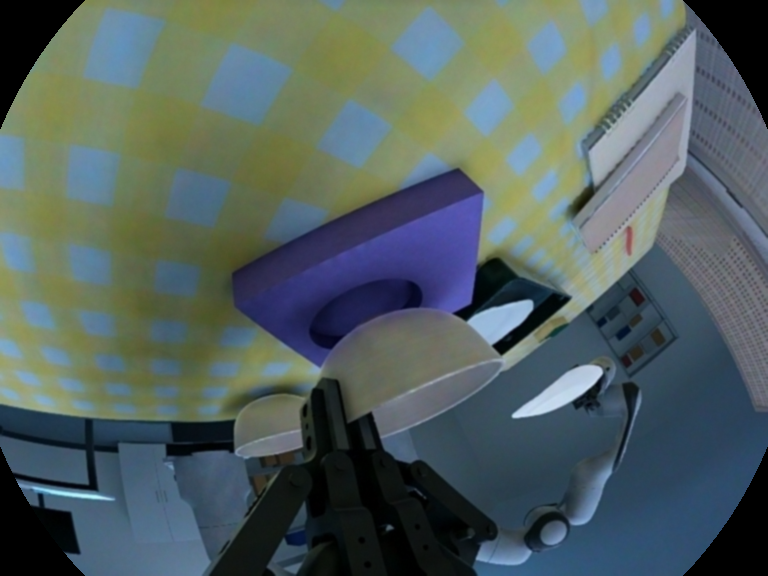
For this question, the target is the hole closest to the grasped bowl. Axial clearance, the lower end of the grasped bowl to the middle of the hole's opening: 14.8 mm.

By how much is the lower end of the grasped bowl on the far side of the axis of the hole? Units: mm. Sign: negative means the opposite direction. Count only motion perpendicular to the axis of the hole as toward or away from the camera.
-4

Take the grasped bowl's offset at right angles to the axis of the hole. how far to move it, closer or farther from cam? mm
farther, 4 mm

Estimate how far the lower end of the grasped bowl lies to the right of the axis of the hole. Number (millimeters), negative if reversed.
+4

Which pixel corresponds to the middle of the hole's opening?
(368, 319)

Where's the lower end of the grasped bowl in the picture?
(380, 331)

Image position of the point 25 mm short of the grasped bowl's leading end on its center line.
(395, 364)

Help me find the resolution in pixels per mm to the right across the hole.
1.4

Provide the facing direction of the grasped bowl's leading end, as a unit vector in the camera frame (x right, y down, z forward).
[-0.37, -0.74, 0.56]

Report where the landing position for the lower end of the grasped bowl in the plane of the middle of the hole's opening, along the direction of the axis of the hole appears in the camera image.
(372, 314)

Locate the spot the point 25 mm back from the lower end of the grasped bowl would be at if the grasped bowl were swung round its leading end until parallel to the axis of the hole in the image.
(395, 364)

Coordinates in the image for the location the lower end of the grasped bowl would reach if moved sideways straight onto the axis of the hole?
(375, 336)
